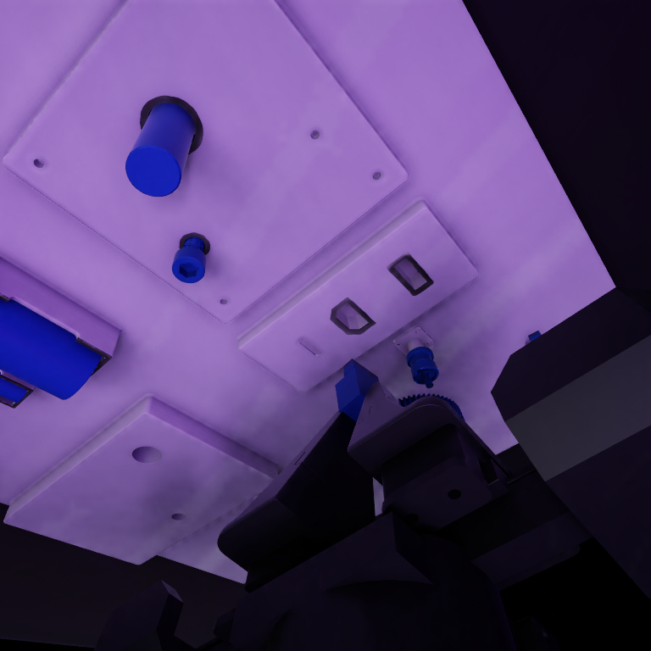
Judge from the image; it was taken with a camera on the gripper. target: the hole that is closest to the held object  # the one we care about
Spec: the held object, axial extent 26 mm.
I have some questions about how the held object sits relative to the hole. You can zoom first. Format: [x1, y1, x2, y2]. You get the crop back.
[290, 280, 430, 420]
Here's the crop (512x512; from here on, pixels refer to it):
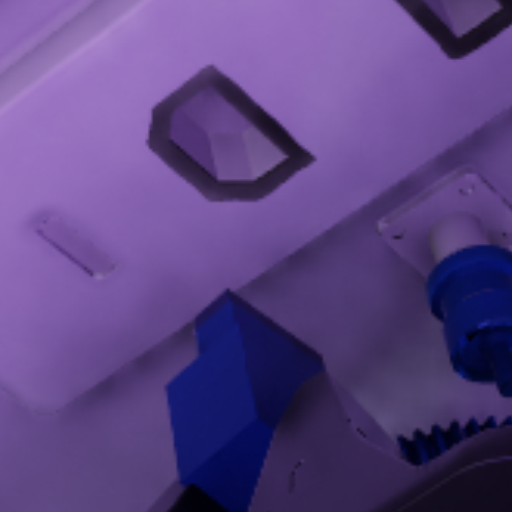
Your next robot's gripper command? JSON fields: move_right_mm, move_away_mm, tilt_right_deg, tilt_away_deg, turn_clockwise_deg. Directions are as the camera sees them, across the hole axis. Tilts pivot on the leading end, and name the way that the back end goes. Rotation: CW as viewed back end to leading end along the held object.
{"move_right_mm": 2.0, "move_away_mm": -1.6, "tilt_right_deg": 0, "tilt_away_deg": 7, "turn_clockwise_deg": 0}
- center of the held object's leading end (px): x=252, y=342
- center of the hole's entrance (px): x=222, y=143
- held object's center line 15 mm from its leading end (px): x=270, y=425
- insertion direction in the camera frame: [-0.11, -0.64, 0.76]
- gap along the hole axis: 36 mm
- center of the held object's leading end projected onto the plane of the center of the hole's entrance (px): x=210, y=155
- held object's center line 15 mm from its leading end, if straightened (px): x=273, y=434
